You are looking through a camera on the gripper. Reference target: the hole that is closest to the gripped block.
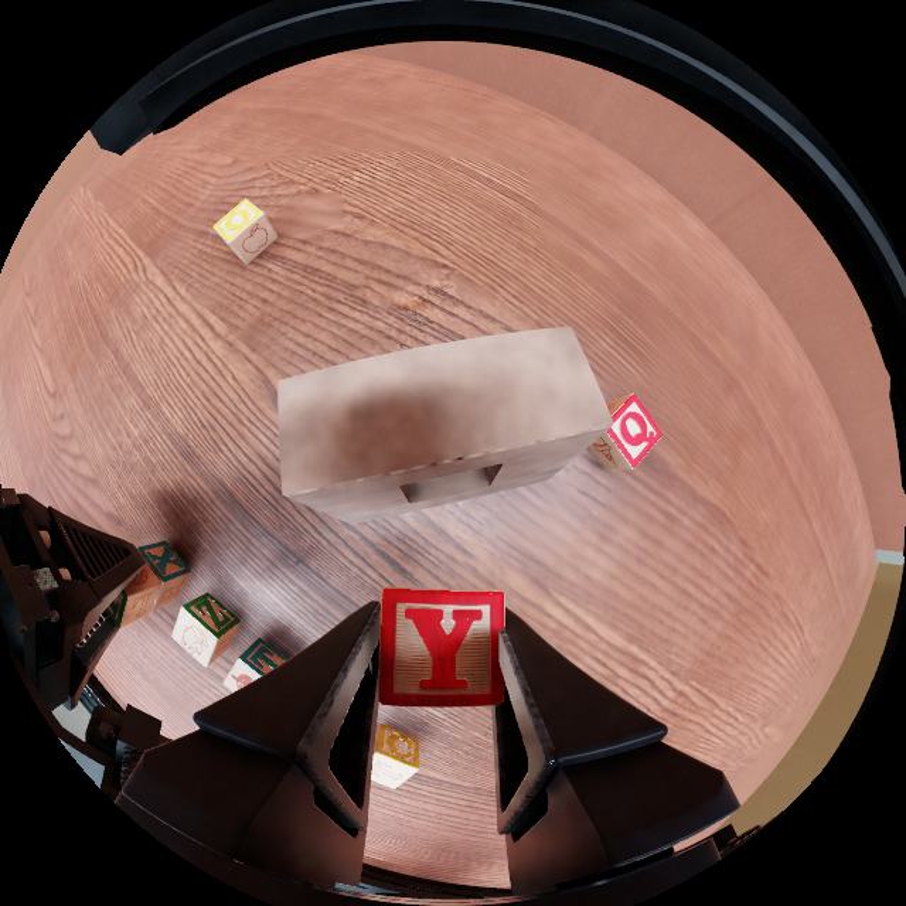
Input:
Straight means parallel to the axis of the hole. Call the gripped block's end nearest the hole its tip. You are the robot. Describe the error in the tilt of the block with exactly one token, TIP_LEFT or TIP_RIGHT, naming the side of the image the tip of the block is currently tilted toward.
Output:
TIP_RIGHT

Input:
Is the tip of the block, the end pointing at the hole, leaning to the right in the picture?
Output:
Yes

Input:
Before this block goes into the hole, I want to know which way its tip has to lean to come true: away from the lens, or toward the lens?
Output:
Toward the lens

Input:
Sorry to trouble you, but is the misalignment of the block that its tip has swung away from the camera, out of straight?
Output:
Yes

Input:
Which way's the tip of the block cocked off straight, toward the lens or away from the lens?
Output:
Away

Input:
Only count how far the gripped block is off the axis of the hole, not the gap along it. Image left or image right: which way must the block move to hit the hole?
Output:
Image right

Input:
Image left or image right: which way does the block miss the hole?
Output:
Image left

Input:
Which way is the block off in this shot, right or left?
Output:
It's off to the left.

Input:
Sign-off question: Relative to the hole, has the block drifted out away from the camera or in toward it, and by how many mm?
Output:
In toward the camera, 11.9 mm

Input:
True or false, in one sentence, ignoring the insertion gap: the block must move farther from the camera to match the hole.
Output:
True, it must move farther from the camera.
